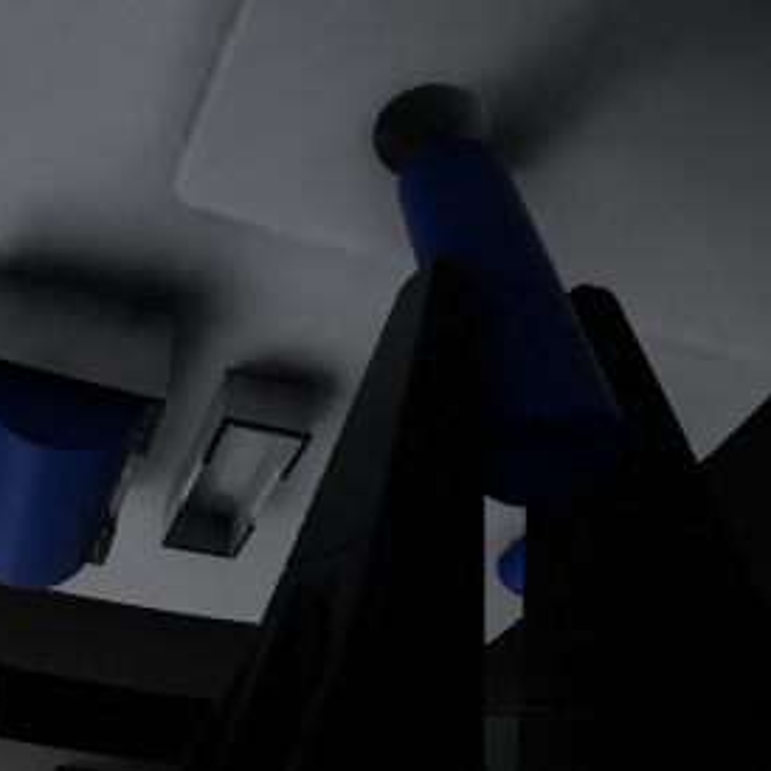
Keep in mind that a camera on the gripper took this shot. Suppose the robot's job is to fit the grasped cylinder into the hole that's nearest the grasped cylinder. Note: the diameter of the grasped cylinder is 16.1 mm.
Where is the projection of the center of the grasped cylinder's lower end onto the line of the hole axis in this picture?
x=437, y=154

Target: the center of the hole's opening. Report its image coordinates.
x=432, y=135

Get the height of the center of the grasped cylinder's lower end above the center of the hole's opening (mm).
4.8

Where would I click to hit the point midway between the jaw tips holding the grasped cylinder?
x=490, y=284

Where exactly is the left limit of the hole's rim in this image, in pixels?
x=375, y=149

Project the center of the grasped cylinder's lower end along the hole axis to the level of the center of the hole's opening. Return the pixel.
x=447, y=163

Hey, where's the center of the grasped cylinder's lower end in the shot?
x=452, y=183

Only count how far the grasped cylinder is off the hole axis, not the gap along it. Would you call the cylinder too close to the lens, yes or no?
No

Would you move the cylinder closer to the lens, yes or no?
Yes

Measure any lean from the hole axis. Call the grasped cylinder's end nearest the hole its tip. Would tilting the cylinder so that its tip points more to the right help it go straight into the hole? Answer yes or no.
yes

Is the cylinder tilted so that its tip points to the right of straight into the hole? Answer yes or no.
no

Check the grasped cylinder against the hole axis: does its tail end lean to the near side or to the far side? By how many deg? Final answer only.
1 degree to the near side
